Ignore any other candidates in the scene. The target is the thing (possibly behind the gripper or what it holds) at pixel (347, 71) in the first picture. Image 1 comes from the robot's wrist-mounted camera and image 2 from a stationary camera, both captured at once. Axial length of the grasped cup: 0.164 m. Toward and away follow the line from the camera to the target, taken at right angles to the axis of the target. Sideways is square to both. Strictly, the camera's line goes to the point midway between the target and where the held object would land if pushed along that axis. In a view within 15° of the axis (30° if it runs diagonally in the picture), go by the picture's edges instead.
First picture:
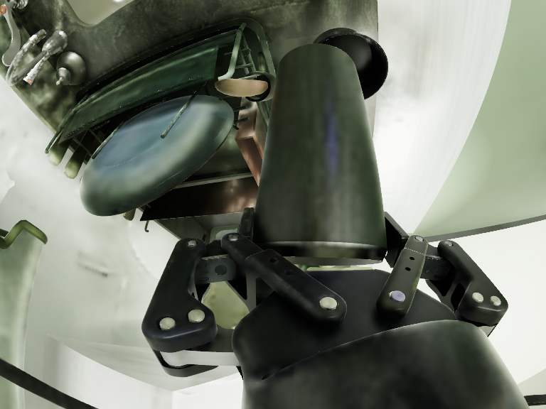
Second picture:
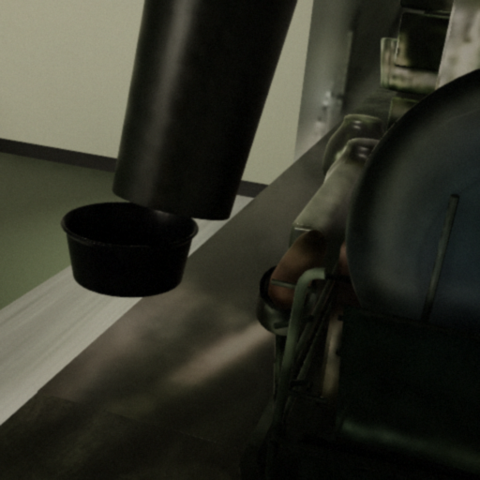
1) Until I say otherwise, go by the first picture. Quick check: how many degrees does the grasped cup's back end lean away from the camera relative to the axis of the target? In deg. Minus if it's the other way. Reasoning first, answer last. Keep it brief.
Leading end at (316, 74)
50 mm back along its center line: (319, 116)
If it were straight, that would be at (324, 107)
The difference has a component of 9.2 px farther from the camera
At about 1.02 px/mm, that's 9.2 / 1.02 = 9.0 mm
Its back end leans asin(9.0 / 50) = 10° that way, so its leading end points closer to the camera
Answer: 10
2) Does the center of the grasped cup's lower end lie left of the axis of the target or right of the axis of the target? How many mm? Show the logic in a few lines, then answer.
Leading end at (316, 74), target at (347, 71)
Gap along the axis ≈ 22.2 mm
Pushed straight in, it lands at (314, 63)
Its miss has a component of 29.0 px left
Scale that way ≈ 1.01 px/mm
Offset = 29.0 / 1.01 = 28.7 mm
Answer: Left, 28.7 mm
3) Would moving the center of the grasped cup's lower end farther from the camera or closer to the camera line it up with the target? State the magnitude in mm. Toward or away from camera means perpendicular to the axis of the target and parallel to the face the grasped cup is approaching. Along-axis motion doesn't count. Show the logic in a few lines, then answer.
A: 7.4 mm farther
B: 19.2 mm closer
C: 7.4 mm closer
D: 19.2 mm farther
The first picture: leading end at (316, 74), target at (347, 71)
The second picture: leading end at (171, 203), target at (131, 222)
Let g be the gap along the axis, d the offset away from the first picture's camera, and s the offset to the right in the first picture
s ≈ -28.8 mm
In the first picture it looks -7.4 mm out along the axis: 0.52 g + 0.85 d + 0.09 s = -7.4
In the second picture it looks 12.2 mm out along the axis: 0.94 g + 0.33 d + 0.08 s = 12.2
Solving: g = 22.2 mm, d = -19.2 mm
Answer: D
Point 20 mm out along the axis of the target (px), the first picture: (351, 81)
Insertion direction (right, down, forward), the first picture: [0.02, -0.86, 0.50]
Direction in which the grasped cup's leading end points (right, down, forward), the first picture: [0.06, -0.95, 0.30]
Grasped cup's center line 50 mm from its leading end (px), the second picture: (190, 120)
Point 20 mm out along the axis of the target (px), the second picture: (132, 192)
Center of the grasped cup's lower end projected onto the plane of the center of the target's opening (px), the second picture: (169, 238)
